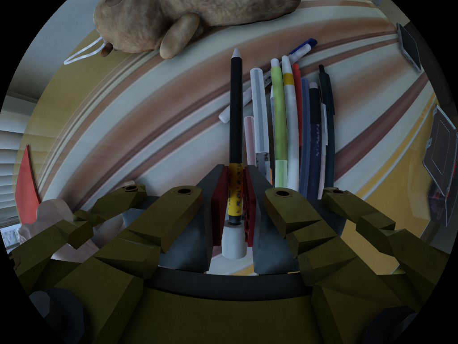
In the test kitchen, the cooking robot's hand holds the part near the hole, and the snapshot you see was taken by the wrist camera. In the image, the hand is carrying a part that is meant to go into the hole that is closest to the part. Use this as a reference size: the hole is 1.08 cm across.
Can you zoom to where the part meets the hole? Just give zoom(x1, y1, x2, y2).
zoom(180, 150, 280, 250)
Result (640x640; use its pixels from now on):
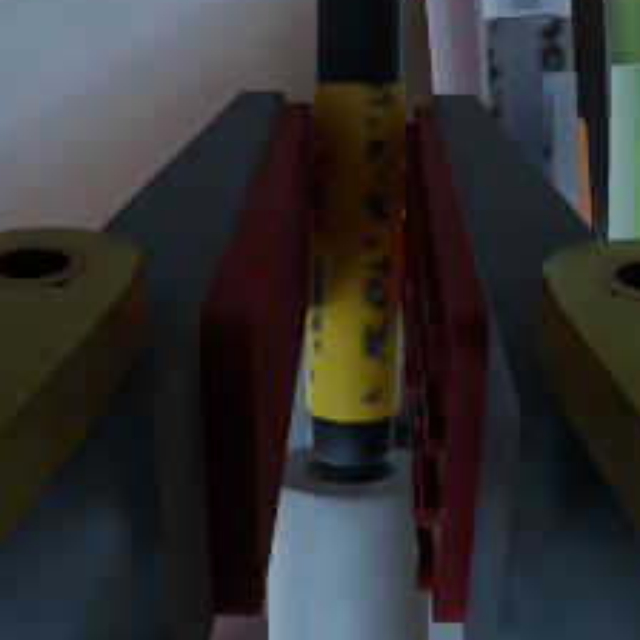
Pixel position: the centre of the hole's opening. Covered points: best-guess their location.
(349, 468)
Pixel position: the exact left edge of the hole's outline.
(303, 468)
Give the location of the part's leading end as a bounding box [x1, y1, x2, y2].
[310, 442, 392, 469]
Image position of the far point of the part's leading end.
(351, 442)
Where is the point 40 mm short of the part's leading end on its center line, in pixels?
(358, 87)
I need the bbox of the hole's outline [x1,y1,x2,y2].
[303, 453, 394, 484]
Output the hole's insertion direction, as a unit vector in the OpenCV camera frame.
[0.00, 1.00, 0.03]
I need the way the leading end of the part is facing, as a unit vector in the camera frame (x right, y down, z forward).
[-0.01, 1.00, 0.04]
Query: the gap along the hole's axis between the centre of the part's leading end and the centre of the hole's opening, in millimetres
4.7 mm
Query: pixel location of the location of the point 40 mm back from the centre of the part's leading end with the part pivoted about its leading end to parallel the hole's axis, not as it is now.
(351, 88)
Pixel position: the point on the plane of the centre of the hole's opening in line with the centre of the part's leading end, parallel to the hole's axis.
(351, 495)
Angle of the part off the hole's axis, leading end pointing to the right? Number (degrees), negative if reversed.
-1
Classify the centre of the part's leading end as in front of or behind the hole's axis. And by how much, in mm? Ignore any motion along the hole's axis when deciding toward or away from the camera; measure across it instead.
in front, 8.9 mm
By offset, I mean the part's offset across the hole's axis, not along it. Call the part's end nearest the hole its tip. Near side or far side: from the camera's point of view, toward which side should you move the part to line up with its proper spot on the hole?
Far side
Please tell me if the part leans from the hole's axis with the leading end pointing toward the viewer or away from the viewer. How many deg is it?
away, 1°
